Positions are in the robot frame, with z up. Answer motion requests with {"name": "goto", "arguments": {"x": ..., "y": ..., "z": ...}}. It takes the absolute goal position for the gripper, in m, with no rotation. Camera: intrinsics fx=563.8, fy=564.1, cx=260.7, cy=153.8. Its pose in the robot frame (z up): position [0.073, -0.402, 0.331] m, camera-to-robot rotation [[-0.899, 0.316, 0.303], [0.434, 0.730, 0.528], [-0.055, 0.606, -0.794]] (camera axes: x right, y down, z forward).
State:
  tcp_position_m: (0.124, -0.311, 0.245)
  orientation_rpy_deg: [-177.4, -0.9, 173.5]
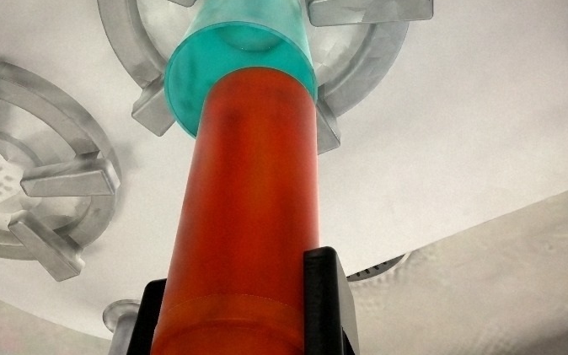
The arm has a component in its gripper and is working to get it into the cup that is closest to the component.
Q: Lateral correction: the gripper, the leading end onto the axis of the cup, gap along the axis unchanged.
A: {"name": "goto", "arguments": {"x": 0.127, "y": -0.318, "z": 0.245}}
